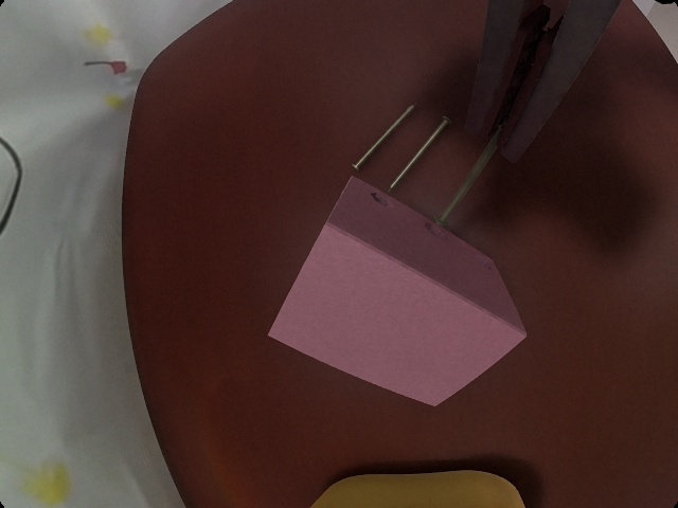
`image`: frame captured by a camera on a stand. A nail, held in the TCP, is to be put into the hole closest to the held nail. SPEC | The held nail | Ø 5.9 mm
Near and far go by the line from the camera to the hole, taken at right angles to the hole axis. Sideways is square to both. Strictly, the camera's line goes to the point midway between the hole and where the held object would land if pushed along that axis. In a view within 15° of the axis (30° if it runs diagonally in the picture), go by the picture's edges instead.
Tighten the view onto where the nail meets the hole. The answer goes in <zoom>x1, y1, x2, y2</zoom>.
<zoom>400, 140, 510, 250</zoom>
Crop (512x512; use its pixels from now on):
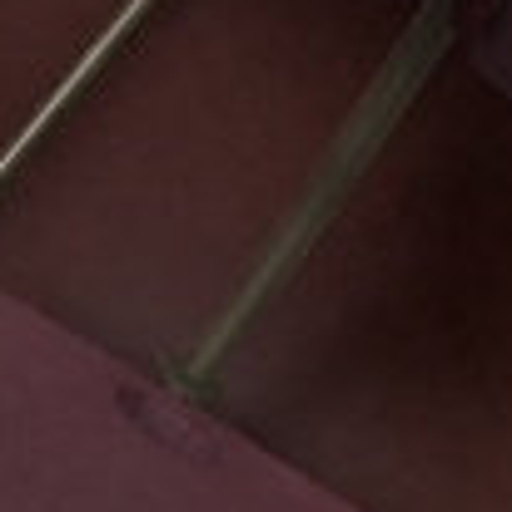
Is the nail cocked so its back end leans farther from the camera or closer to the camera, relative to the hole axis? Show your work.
If it were straight, the nail would be seen about 76° from end-on
It's seen about 65° from end-on
Its back end leans 76 - 65 = 11° closer to the camera, so its leading end points farther from the camera
Answer: Closer
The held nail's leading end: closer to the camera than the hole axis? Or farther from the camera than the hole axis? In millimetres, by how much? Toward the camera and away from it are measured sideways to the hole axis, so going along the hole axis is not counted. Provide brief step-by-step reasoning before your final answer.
Leading end at [189, 382], hole at [167, 427]
Gap along the axis ≈ 3.6 mm
Pushed straight in, it lands at [163, 417]
Its miss has a component of 6.2 px farther from the camera
Scale that way ≈ 3.57 px/mm
Offset = 6.2 / 3.57 = 1.7 mm
Answer: Farther, 1.7 mm
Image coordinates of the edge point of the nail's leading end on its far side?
[198, 369]
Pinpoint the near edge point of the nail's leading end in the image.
[179, 395]
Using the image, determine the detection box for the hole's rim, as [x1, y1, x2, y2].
[114, 386, 218, 470]
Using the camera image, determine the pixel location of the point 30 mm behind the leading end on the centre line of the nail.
[405, 70]
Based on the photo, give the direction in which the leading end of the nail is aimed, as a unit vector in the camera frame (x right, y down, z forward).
[-0.34, 0.67, 0.66]
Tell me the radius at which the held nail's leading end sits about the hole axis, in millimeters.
1.9 mm
